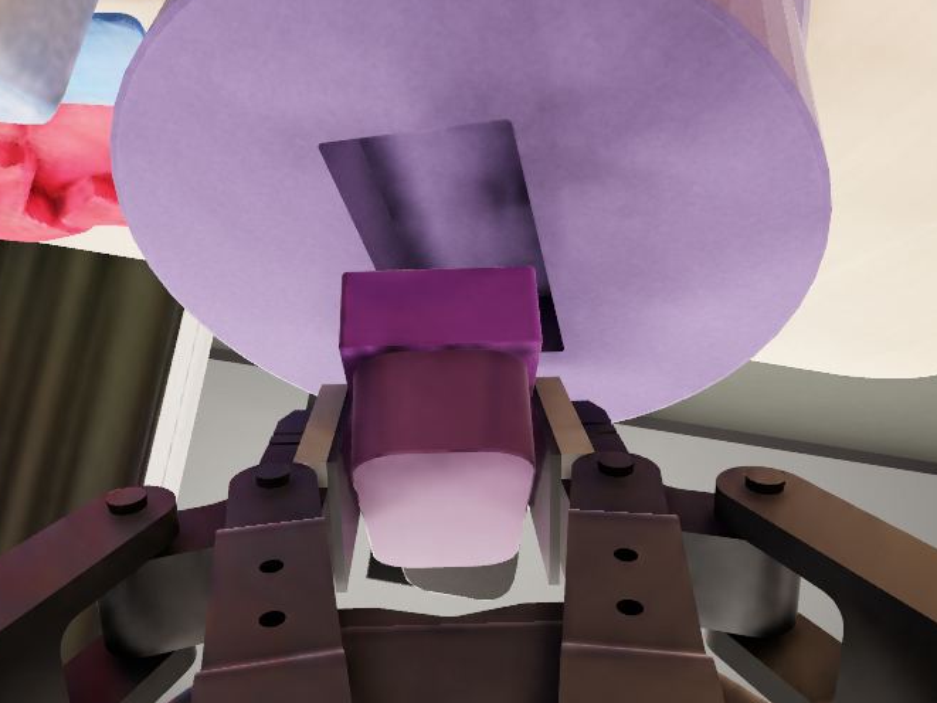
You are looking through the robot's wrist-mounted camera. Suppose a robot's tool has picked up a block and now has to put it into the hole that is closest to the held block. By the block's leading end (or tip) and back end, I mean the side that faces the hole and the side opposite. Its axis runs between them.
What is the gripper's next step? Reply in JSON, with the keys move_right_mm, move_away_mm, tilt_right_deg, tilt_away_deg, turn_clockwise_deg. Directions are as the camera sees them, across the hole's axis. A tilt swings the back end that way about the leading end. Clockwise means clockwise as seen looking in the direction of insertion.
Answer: {"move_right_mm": -0.3, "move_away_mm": -3.8, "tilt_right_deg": -10, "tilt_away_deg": -5, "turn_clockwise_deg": -14}
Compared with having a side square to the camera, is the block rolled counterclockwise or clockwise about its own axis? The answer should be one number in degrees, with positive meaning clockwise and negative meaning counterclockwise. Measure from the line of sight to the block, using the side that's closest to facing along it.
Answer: 0.4
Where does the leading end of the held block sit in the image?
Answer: (439, 361)
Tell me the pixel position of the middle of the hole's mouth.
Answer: (454, 259)
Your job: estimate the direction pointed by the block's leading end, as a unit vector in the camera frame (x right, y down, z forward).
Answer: [-0.02, -0.86, 0.51]
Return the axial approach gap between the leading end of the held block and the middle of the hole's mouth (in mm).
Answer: 23.4 mm
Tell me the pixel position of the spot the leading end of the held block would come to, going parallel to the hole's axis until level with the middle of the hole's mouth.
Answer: (454, 271)
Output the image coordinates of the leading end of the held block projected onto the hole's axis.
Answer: (439, 349)
